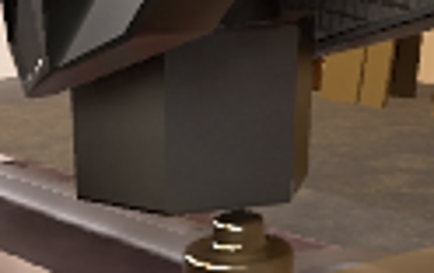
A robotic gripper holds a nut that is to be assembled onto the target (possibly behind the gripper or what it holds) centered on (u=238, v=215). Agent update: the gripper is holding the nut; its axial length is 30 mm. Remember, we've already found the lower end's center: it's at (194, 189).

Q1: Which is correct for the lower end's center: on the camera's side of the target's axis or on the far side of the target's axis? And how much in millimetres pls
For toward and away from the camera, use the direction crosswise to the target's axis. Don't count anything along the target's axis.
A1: 8 mm to the far side
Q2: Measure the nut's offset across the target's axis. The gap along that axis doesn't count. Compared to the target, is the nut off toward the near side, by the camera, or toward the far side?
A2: Toward the far side, 8 mm.
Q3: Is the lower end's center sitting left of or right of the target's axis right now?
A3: left
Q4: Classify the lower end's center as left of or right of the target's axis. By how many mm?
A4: 4 mm left
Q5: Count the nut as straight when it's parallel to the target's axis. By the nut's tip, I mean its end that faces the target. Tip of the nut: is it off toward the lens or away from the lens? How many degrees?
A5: Toward the lens, 1.9°
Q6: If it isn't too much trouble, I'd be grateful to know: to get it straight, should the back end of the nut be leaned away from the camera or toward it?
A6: Toward
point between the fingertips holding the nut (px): (164, 21)
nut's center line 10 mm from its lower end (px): (194, 85)
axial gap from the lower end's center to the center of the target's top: 1 mm
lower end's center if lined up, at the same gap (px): (238, 209)
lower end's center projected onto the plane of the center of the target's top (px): (194, 194)
